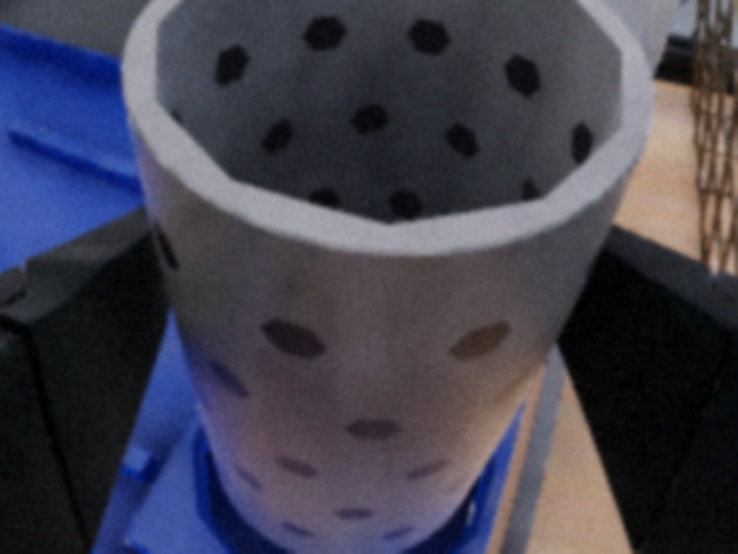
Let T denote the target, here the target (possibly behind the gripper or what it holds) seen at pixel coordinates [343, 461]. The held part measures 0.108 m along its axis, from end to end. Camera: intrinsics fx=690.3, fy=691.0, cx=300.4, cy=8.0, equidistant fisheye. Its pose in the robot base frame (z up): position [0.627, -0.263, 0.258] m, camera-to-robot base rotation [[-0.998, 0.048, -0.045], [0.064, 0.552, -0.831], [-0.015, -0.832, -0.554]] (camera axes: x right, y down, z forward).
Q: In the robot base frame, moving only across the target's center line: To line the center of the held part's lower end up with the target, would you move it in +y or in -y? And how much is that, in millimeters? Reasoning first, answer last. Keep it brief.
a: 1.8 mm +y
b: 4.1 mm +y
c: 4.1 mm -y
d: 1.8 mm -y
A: Move right ≈ -0.2 mm, along [-0.98, 0.20, 0.00]
Move away from the camera ≈ -4.2 mm, along [-0.20, -0.98, 0.00]
y: -0.2 × 0.2 + -4.2 × -0.98 = 4.1 mm
=> b
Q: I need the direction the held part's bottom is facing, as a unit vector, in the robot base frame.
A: [0.01, 0.03, -1.00]
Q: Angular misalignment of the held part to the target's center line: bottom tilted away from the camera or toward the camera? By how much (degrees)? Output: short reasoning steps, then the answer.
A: If it were straight, the held part would be seen about 21° from end-on
It's seen about 22° from end-on
Its top leans 22 - 21 = 1° away from the camera, so its bottom points toward the camera
=> Toward, 1°
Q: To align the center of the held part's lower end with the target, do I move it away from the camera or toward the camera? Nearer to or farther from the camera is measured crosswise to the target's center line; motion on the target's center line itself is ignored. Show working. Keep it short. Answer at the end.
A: Bottom at (347, 440), target at (343, 461)
Gap along the axis ≈ 2.6 mm
Pushed straight in, it lands at (346, 444)
Its miss has a component of 16.8 px away from the camera
Scale that way ≈ 3.99 px/mm
Offset = 16.8 / 3.99 = 4.2 mm
=> Toward
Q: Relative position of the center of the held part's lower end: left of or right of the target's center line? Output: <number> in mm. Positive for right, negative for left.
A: +0.2
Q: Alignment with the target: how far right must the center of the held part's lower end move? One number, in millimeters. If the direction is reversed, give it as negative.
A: -0.2
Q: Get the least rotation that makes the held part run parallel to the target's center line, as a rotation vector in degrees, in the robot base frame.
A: [-2, 1, 0]
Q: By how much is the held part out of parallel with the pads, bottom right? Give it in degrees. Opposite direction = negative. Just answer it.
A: 0
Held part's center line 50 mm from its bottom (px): (361, 328)
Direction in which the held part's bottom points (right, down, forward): [0.00, 0.85, 0.53]
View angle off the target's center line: 19°
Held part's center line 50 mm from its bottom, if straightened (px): (358, 336)
